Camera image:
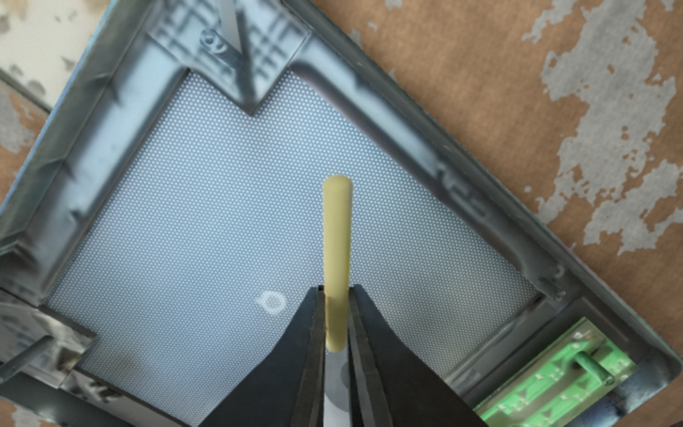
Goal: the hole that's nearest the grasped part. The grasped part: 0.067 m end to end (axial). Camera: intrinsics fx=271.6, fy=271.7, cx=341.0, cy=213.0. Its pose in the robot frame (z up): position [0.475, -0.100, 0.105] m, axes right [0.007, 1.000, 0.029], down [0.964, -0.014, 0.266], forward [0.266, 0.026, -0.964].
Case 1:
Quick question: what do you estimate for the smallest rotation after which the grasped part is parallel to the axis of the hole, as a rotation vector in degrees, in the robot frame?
[0, 1, 0]
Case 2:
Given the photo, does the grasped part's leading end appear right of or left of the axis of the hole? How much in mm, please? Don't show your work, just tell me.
Left, 8 mm
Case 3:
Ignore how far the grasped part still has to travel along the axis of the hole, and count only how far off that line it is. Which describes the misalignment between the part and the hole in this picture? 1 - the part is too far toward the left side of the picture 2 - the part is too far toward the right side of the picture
1
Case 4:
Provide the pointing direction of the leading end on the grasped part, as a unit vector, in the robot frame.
[0.97, -0.02, -0.23]
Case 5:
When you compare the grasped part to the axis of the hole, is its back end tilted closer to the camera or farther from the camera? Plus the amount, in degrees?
Farther, 1°
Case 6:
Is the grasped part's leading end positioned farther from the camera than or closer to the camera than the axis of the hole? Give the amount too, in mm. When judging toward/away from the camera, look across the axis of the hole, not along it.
Closer, 1 mm
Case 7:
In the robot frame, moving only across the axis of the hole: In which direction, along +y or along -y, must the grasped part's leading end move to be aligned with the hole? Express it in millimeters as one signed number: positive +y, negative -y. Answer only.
8
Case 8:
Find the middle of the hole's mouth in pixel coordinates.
[355, 374]
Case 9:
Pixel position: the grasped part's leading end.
[335, 346]
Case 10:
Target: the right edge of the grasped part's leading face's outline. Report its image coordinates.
[345, 346]
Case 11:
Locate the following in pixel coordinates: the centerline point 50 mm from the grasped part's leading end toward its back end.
[337, 233]
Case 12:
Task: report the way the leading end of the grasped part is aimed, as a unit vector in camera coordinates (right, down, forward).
[-0.02, 0.88, 0.48]
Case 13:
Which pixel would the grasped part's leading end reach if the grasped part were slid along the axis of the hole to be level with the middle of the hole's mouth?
[335, 376]
